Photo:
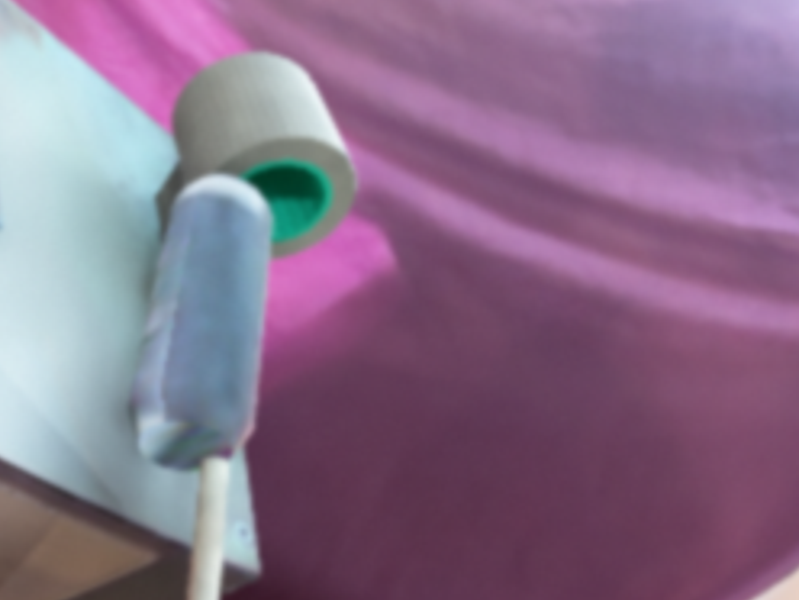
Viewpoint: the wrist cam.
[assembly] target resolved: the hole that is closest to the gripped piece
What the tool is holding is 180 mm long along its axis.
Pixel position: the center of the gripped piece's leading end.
[223, 203]
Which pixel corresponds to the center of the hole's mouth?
[277, 203]
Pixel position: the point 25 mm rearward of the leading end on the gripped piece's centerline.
[213, 286]
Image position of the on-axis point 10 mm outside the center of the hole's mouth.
[288, 234]
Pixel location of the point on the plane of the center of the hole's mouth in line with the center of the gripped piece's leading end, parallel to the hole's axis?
[221, 198]
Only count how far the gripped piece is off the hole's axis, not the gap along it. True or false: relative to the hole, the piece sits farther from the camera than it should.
False
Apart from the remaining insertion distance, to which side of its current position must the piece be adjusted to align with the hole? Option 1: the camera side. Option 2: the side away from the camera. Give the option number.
2
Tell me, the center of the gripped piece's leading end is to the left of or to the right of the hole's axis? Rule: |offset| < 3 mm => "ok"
left
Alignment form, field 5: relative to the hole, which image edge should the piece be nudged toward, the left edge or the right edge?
Right edge
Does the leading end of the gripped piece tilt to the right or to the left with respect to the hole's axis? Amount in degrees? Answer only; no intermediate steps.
14° right
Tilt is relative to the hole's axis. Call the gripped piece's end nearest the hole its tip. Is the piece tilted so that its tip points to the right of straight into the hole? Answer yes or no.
yes
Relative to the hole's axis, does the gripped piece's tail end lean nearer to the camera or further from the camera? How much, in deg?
7° nearer
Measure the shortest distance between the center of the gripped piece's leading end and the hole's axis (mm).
13.5
